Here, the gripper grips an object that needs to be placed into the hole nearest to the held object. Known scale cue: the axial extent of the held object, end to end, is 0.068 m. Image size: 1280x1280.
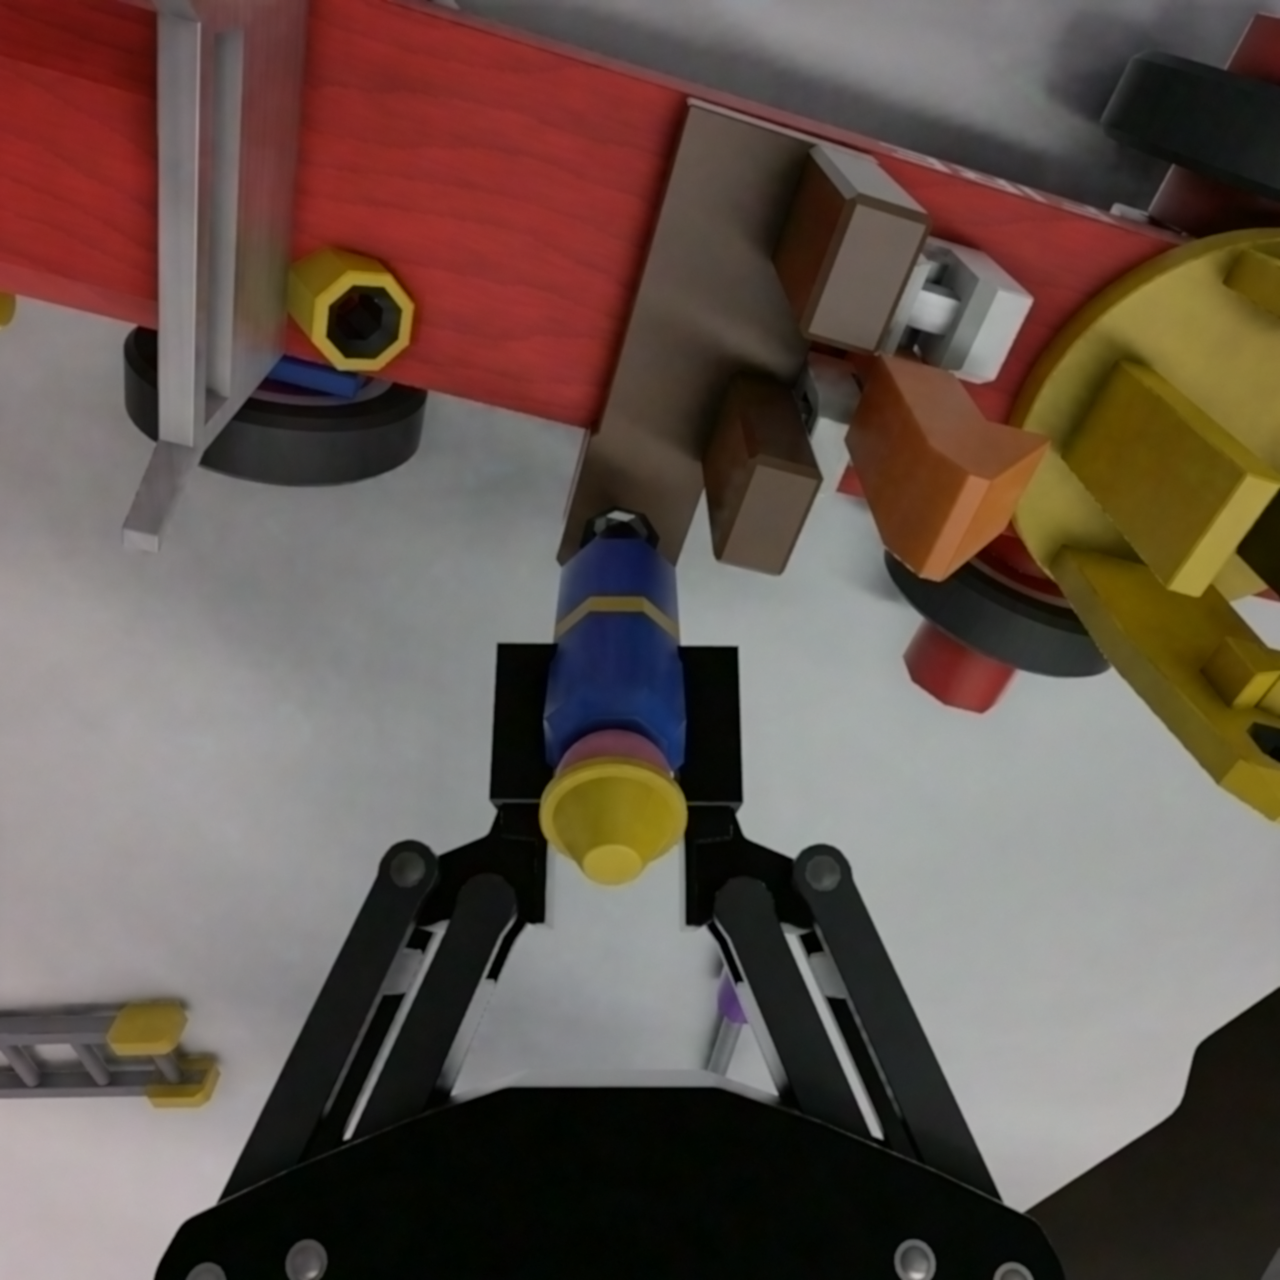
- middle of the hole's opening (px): (619, 542)
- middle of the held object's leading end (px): (619, 532)
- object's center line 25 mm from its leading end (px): (617, 623)
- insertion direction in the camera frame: [0.00, -0.58, 0.82]
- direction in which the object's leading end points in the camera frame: [0.00, -0.58, 0.82]
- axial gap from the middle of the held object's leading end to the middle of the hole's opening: 2 mm
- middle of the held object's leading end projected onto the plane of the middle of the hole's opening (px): (620, 524)
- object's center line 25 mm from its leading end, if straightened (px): (617, 623)
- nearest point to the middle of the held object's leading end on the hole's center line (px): (619, 550)

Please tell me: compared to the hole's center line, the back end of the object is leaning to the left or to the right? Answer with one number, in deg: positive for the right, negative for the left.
0

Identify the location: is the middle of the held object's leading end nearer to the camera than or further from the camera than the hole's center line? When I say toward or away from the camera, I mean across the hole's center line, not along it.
nearer

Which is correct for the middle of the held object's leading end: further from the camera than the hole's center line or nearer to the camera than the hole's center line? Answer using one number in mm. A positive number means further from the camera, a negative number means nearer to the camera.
-3
